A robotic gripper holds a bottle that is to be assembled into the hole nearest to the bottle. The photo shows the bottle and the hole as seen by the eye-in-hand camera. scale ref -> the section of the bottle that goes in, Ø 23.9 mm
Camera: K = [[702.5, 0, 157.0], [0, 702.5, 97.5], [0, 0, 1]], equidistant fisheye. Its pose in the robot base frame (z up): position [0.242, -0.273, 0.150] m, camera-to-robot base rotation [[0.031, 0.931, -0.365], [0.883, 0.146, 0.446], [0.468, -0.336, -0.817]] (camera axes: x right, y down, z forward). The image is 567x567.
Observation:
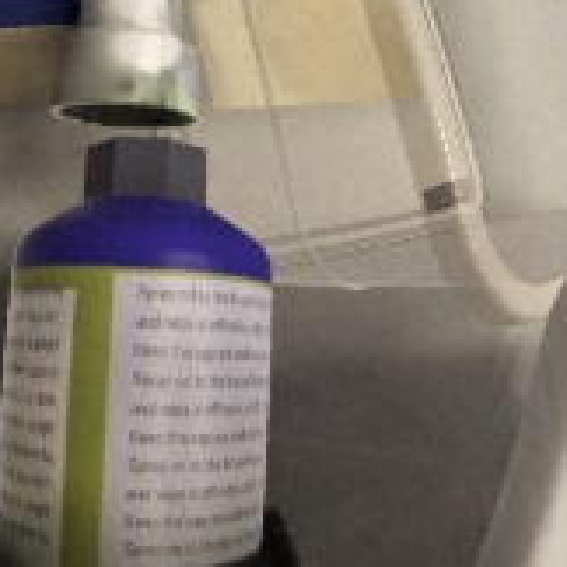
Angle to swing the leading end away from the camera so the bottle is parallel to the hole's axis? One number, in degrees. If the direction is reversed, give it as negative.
-10

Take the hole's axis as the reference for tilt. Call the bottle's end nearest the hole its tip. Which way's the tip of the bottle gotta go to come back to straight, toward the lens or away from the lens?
Toward

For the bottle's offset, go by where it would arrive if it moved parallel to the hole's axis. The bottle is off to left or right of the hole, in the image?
Right

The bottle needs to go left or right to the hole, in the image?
Left

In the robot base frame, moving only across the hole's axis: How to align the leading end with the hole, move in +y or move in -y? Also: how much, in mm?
4.1 mm -y

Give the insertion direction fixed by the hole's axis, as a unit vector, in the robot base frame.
[-0.98, 0.00, 0.20]

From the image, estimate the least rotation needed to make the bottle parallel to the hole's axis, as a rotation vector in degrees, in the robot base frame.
[1, 9, 4]

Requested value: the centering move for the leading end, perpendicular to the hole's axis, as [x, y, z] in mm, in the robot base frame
[-1.0, -4.1, -4.9]

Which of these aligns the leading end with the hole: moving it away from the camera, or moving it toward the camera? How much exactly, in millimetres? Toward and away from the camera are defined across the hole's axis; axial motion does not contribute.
Unclear from this view: probably between 3.0 mm toward and 16.0 mm away. I'd look again from closer, or from another side.
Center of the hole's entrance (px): (122, 116)
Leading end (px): (148, 155)
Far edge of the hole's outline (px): (123, 126)
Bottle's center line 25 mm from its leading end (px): (141, 277)
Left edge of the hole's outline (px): (58, 111)
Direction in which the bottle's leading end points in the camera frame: [0.05, -0.93, 0.36]
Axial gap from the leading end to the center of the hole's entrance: 8.2 mm
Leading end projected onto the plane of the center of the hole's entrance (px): (151, 115)
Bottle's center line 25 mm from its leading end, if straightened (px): (140, 277)
